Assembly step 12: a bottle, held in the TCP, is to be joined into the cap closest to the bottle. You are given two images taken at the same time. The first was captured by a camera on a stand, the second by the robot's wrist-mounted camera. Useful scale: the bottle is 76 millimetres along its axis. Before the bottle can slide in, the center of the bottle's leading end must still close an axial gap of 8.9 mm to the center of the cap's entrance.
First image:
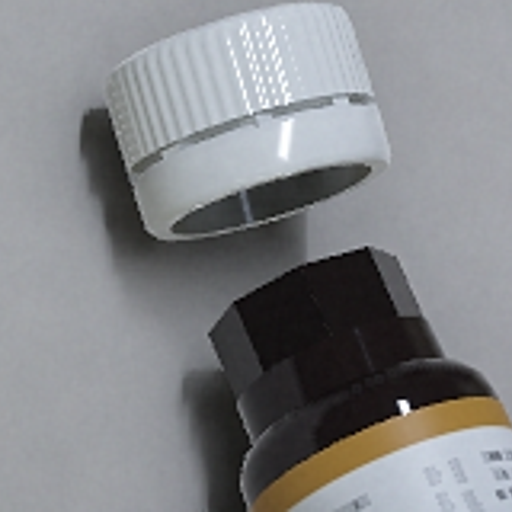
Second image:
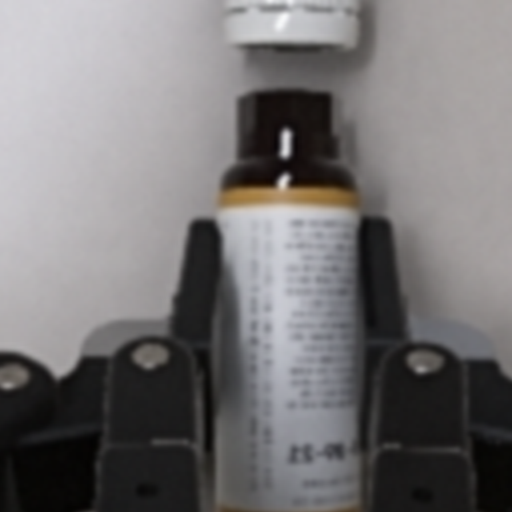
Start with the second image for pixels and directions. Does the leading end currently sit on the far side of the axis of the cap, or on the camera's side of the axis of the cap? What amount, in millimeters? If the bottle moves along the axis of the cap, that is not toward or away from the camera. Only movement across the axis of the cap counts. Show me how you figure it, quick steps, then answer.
The second image: leading end at [290, 98], cap at [291, 46]
The first image: leading end at [302, 294], cap at [270, 199]
Let g be the gap along the axis, d the offset away from the second image's camera, and s the offset to the right in the second image
s ≈ -0.1 mm
In the second image it looks 8.9 mm out along the axis: 1.0 g + 0.08 d = 8.9
In the first image it looks 0.1 mm across the axis (right is positive): -0.69 d + 0.72 s = 0.1
Solving: g = 8.9 mm, d = -0.2 mm
Answer: 0.2 mm to the camera's side
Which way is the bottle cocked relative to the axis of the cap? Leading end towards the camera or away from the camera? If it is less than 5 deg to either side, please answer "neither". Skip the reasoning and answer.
away
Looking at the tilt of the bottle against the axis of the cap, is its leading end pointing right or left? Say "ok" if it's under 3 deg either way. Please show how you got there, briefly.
Leading end at [290, 98]
50 mm back along its center line: [288, 394]
If it were straight, that would be at [286, 387]
The difference has a component of 1.7 px right
At about 5.89 px/mm, that's 1.7 / 5.89 = 0.3 mm
Its back end leans asin(0.3 / 50) = 0° that way
Answer: ok
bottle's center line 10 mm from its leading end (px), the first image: [346, 395]
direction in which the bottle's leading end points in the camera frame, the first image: [-0.39, -0.87, 0.31]
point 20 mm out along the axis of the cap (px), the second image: [289, 163]
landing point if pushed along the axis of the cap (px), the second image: [290, 46]
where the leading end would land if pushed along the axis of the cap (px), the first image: [272, 198]
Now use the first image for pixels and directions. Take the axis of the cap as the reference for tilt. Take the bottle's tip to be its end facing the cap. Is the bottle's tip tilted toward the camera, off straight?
No.
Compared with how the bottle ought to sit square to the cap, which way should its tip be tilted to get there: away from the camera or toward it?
Toward it
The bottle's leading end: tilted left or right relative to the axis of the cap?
left
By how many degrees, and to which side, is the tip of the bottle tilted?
7° to the left
